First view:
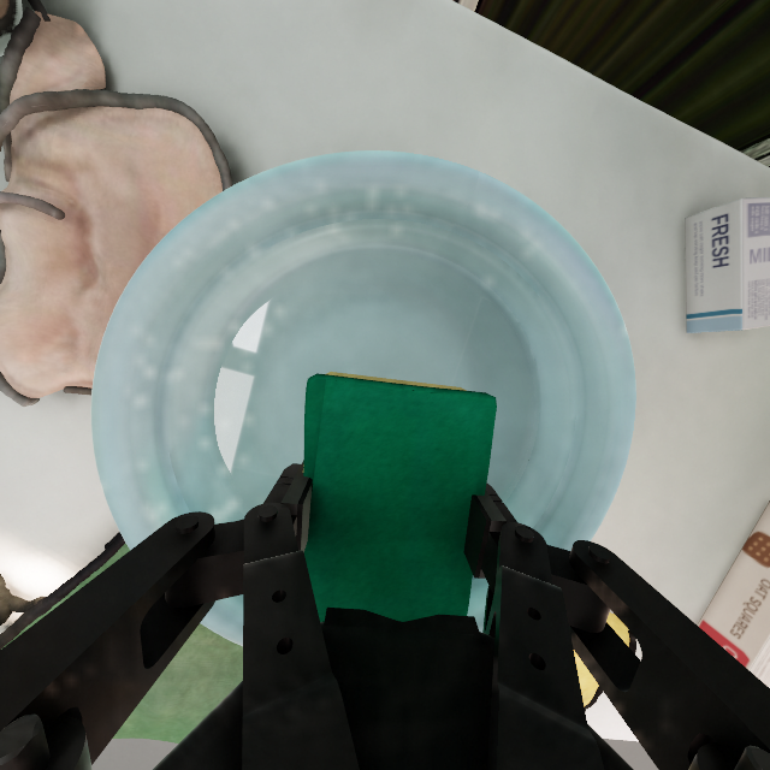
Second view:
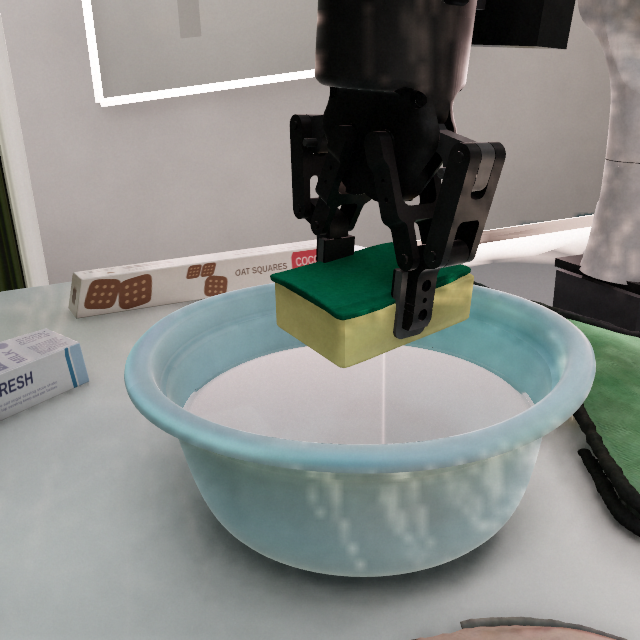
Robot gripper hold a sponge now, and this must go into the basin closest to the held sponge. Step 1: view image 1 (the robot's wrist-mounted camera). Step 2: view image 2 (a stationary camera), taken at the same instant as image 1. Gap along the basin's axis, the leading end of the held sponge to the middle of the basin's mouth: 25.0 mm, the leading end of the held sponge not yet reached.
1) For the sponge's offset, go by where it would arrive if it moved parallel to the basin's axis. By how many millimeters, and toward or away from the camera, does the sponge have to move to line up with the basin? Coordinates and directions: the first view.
10 mm toward the camera.

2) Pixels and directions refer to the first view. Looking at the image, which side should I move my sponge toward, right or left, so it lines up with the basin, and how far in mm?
Right, 5 mm

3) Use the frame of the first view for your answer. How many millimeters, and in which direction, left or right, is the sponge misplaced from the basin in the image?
5 mm, left

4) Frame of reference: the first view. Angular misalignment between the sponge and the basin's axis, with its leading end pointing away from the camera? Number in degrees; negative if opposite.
5

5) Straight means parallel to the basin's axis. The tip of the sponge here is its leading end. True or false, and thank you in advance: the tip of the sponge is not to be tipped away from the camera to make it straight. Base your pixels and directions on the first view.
True

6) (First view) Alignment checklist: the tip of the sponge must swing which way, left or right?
left

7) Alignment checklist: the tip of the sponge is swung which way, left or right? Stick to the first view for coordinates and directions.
right
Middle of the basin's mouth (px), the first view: (385, 438)
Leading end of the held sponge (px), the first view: (386, 480)
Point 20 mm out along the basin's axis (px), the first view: (390, 454)
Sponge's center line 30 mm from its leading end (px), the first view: (388, 518)
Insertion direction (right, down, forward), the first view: [-0.11, -0.20, 0.97]
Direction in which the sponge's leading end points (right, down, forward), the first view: [-0.02, -0.14, 0.99]
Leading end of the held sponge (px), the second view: (371, 322)
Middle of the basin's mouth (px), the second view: (356, 366)
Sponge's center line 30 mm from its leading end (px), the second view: (373, 274)
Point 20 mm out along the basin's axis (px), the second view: (356, 334)
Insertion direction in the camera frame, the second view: [0.03, 0.94, 0.34]
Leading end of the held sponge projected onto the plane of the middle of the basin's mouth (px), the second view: (371, 362)
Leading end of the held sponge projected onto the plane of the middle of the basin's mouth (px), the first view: (381, 456)
